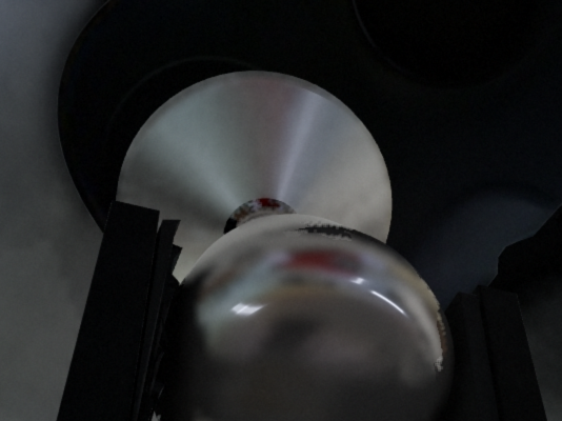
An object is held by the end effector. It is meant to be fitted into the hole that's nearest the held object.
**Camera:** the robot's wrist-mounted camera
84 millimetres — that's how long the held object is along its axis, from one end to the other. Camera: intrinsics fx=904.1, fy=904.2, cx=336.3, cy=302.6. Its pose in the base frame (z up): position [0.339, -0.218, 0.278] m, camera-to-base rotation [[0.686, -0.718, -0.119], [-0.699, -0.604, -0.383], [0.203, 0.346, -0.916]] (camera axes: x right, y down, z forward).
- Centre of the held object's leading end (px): x=255, y=207
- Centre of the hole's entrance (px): x=214, y=171
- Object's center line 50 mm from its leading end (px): x=283, y=302
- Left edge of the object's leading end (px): x=116, y=213
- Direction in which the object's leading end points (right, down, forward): [-0.18, -0.41, 0.89]
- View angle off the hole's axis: 13°
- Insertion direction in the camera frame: [-0.20, -0.35, 0.92]
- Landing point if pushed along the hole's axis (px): x=223, y=141

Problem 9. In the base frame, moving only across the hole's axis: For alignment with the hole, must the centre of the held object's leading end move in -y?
Yes

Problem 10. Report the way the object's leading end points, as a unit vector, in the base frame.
[0.07, 0.03, -1.00]

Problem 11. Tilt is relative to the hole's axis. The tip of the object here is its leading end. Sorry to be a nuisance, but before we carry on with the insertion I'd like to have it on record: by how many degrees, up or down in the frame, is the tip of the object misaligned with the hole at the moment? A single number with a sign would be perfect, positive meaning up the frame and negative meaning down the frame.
+4°

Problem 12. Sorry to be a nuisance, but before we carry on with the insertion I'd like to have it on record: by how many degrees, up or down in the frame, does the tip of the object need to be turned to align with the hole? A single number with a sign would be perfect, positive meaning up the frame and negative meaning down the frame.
-4°

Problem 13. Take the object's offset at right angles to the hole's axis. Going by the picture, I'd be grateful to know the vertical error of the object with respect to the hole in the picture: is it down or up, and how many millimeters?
Up, 9.0 mm

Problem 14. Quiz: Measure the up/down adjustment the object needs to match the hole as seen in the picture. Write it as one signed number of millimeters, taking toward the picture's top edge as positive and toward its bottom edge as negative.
-9.0 mm

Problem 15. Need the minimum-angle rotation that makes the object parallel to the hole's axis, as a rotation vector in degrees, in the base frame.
[-2, 4, 0]
